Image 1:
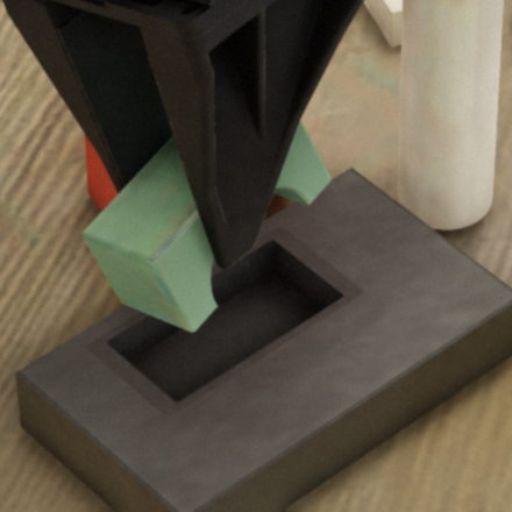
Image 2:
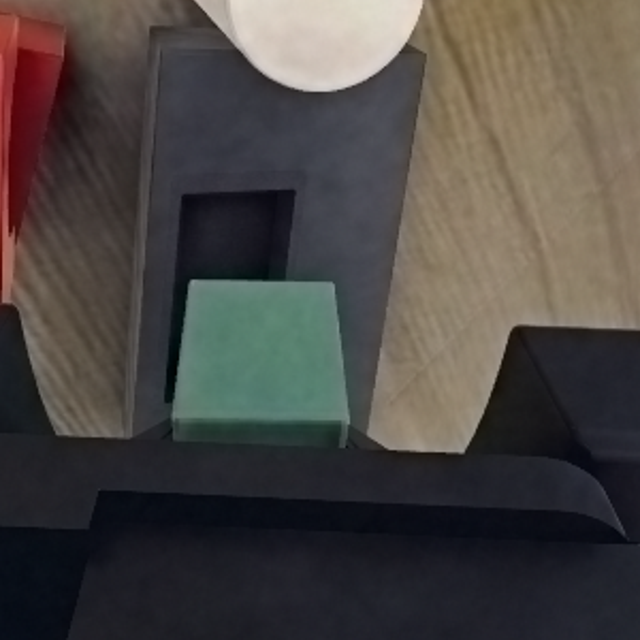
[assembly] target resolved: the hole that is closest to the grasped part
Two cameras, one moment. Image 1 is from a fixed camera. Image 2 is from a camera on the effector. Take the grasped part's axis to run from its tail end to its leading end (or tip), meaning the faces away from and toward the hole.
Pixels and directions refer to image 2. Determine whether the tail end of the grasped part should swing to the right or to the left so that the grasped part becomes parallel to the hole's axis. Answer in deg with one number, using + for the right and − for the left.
19

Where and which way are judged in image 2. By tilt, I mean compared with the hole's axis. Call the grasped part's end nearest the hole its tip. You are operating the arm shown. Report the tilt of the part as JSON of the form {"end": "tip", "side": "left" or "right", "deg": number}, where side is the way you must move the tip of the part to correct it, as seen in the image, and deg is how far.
{"end": "tip", "side": "left", "deg": 19}
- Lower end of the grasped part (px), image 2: (258, 372)
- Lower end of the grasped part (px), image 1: (227, 242)

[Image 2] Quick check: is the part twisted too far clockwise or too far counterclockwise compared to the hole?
counterclockwise

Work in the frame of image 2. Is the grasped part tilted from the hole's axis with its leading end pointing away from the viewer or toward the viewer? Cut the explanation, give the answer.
Toward
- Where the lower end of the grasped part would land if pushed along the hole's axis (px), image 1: (229, 315)
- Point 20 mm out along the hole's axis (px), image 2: (248, 350)
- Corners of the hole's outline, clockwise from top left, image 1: (105, 342), (272, 239), (344, 296), (176, 403)
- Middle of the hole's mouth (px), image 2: (229, 297)
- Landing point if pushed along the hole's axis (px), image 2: (229, 292)
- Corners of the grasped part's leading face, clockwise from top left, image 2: (189, 276), (334, 279), (316, 452), (196, 450)
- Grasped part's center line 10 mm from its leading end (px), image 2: (258, 418)
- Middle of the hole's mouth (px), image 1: (226, 318)

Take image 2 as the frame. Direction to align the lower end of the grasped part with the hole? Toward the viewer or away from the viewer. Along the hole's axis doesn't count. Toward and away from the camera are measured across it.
Away

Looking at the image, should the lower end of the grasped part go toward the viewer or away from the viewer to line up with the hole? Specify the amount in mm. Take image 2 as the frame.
1.5 mm away

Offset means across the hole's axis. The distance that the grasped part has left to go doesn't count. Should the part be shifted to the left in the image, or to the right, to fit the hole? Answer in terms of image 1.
It should be shifted to the left.

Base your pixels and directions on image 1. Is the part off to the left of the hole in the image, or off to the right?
It's off to the right.
